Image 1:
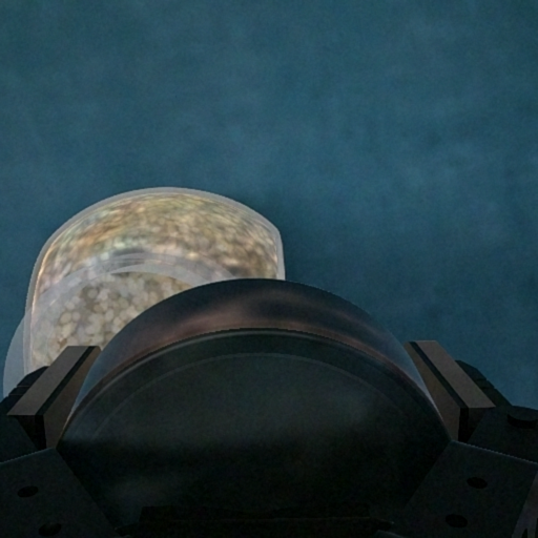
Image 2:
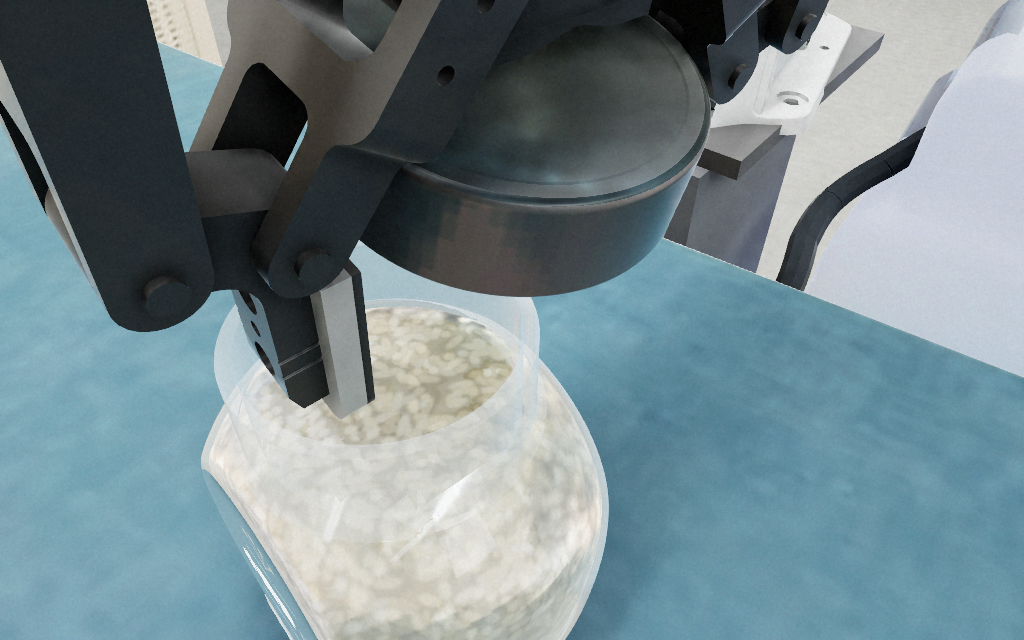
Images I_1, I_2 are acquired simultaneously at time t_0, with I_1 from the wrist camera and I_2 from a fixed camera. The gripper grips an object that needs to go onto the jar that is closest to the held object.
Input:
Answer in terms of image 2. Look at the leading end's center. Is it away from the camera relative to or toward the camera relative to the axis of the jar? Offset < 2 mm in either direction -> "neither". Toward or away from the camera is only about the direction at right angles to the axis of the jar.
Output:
Away

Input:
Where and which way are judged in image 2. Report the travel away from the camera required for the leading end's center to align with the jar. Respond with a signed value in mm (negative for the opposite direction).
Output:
-12.8

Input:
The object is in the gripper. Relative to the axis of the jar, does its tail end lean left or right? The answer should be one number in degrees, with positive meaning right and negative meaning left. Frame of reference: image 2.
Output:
+8.5

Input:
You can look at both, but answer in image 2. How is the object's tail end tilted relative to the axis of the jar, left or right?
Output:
Right

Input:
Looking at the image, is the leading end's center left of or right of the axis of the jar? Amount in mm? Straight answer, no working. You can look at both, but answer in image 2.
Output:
Right, 23.9 mm

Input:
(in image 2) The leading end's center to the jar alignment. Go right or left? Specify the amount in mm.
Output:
Left, 23.9 mm

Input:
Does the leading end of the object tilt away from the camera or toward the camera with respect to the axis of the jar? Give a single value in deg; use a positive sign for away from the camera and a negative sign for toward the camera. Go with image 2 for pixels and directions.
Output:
+11.1
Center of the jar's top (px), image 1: (136, 389)
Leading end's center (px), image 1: (254, 442)
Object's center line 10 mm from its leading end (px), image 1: (255, 476)
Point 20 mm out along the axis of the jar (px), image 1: (117, 418)
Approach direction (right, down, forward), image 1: [-0.02, -0.09, 1.00]
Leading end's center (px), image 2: (497, 155)
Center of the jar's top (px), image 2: (380, 329)
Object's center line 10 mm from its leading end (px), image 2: (506, 110)
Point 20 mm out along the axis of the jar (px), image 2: (366, 244)
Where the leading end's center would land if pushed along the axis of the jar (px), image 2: (498, 277)
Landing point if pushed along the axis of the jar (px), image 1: (254, 398)

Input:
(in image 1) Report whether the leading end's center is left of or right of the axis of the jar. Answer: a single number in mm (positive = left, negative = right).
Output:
-26.3

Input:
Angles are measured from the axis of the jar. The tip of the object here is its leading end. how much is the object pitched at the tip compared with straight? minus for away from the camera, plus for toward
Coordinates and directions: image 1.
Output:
+12.8°

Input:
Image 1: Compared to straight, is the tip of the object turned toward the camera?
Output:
Yes
